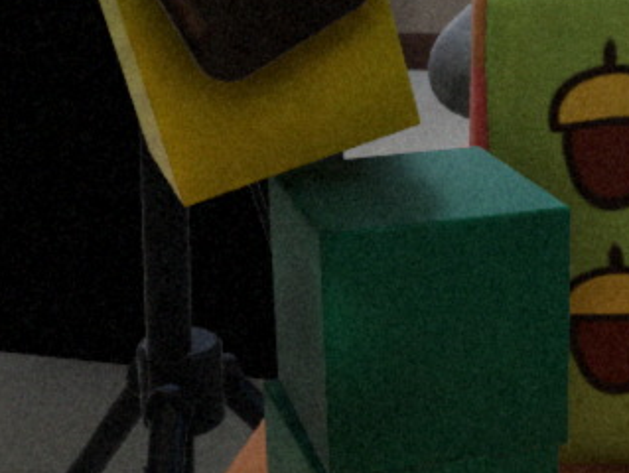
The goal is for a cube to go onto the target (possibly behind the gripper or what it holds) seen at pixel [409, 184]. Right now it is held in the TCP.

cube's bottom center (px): (276, 139)
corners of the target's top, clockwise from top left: (265, 165), (480, 143), (574, 206), (319, 235)
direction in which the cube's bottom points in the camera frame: [0.26, 0.92, 0.29]
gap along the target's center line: 3.8 mm
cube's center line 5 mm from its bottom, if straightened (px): (275, 100)
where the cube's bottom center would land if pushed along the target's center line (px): (278, 168)
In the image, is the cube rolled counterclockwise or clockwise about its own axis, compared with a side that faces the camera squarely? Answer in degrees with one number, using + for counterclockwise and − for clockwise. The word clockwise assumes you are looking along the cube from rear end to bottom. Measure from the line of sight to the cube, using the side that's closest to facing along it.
9
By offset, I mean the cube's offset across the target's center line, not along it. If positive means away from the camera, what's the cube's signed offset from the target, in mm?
+9.3 mm
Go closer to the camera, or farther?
Closer.
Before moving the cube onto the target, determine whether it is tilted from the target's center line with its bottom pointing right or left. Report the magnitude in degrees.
13° right
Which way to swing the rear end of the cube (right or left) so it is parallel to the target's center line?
right
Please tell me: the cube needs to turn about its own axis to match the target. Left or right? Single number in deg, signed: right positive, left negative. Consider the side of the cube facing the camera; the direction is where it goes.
-2
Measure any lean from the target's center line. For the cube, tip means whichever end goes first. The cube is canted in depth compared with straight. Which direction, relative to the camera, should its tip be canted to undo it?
Toward the camera
